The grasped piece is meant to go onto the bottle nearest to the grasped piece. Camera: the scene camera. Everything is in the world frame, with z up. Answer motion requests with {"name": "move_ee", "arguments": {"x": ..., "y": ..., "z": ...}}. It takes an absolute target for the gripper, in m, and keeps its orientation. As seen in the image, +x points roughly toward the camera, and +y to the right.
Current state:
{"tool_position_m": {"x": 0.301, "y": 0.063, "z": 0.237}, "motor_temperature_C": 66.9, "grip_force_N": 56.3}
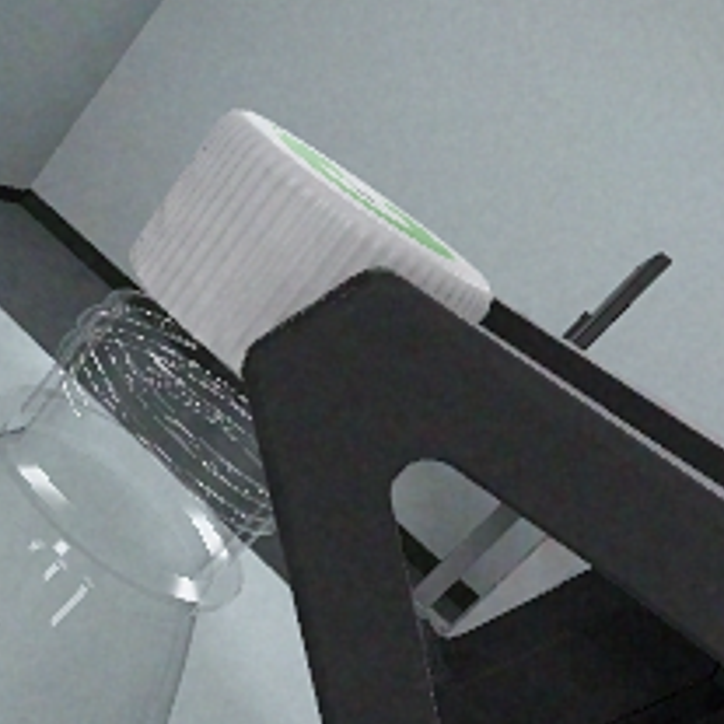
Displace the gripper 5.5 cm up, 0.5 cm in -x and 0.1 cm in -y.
{"name": "move_ee", "arguments": {"x": 0.296, "y": 0.062, "z": 0.292}}
